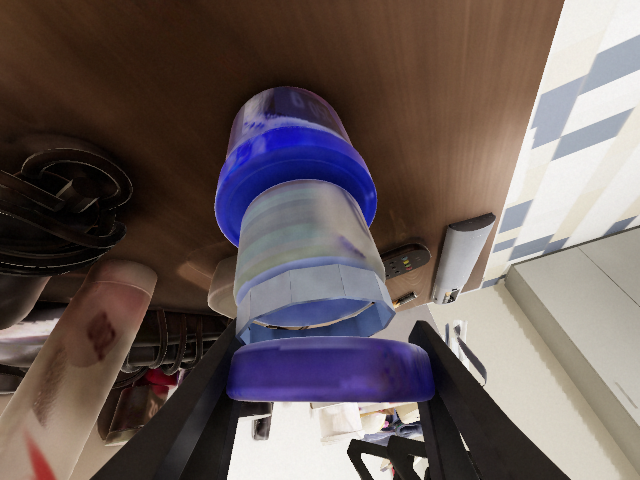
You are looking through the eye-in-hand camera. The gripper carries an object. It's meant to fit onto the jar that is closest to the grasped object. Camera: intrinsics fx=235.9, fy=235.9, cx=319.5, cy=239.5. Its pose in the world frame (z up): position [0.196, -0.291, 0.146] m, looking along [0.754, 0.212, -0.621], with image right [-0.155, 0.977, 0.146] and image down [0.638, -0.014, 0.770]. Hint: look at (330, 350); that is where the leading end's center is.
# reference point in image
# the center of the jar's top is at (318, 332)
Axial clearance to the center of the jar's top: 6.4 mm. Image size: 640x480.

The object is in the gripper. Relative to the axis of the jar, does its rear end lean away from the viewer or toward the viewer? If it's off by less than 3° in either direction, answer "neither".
Away
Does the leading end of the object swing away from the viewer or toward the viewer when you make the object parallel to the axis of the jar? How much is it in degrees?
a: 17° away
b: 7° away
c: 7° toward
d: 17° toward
b
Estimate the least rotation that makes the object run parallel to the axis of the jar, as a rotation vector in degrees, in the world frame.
[-8, -8, 0]
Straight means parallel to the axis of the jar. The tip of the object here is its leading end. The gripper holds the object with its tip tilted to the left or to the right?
The tip is tilted to the right.
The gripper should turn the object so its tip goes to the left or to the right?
So the tip goes to the left.
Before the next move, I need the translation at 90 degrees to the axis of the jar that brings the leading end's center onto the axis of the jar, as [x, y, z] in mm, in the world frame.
[0.6, -3.2, 0.0]
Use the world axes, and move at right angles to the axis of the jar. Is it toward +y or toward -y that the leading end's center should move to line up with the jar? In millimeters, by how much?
3 mm -y
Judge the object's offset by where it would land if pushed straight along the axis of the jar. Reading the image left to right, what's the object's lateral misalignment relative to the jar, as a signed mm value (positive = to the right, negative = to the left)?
+3 mm
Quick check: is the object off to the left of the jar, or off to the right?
It's off to the right.
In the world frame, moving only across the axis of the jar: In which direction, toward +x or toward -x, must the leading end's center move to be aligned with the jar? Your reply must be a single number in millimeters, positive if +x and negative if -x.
1
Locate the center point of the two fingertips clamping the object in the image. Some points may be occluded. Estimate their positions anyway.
(329, 325)
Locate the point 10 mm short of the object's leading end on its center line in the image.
(330, 385)
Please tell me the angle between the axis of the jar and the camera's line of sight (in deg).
73
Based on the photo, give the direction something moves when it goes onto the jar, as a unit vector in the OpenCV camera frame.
[-0.15, -0.77, 0.62]
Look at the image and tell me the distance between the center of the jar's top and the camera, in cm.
8.7 cm
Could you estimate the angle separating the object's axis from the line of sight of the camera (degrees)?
83
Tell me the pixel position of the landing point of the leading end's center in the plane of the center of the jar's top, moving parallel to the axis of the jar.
(327, 330)
